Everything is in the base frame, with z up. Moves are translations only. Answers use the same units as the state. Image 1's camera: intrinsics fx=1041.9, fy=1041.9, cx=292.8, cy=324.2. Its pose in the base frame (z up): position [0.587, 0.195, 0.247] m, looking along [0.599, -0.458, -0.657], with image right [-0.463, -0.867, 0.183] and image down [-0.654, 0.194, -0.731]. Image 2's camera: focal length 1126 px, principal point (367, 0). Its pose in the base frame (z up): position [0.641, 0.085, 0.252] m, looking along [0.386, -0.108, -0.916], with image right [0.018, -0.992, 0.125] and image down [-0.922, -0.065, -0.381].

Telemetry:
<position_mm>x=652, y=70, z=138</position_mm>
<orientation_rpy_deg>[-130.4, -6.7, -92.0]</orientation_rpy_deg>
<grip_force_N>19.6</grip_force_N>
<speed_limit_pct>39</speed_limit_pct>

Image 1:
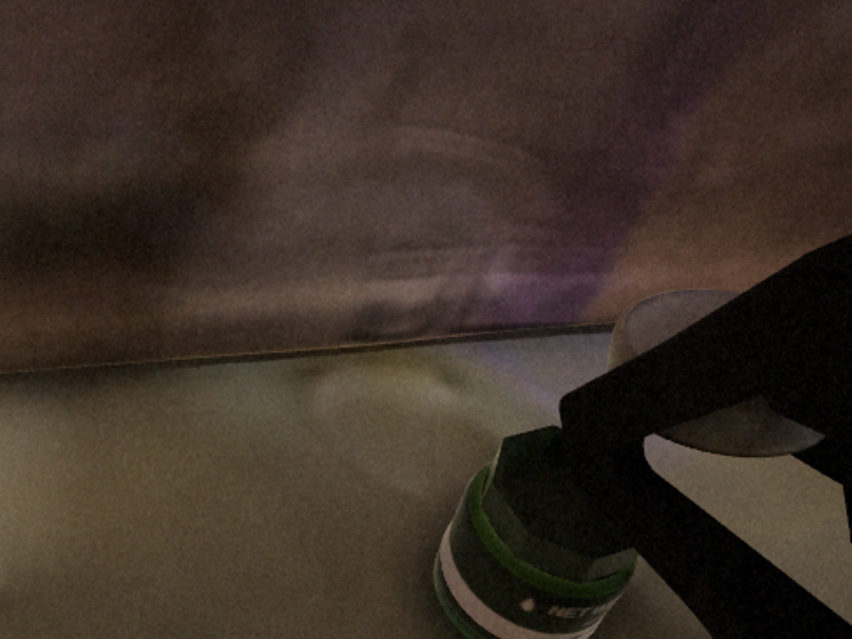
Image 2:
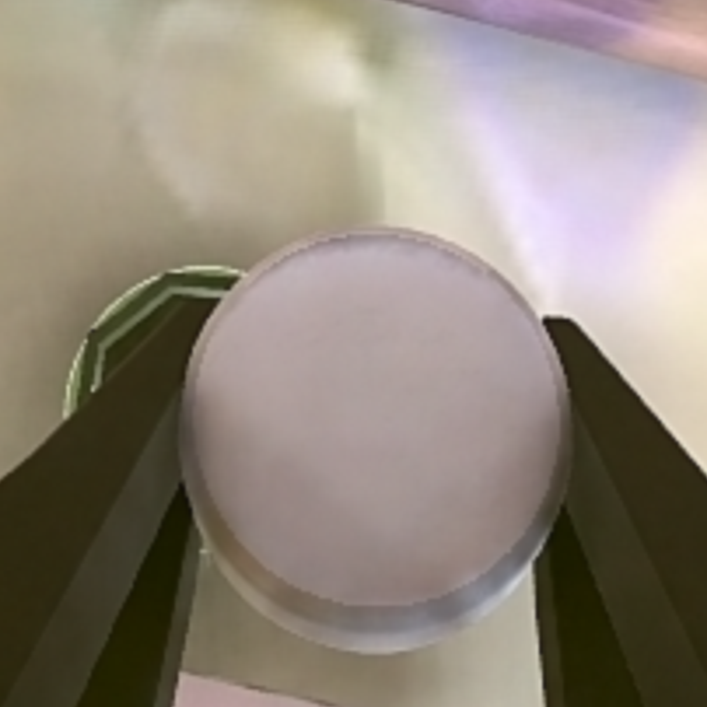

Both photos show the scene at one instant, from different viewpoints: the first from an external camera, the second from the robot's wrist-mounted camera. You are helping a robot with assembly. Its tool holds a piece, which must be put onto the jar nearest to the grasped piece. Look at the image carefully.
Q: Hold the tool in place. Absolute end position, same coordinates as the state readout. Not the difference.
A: x=652, y=70, z=138
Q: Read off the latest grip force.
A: 19.6 N
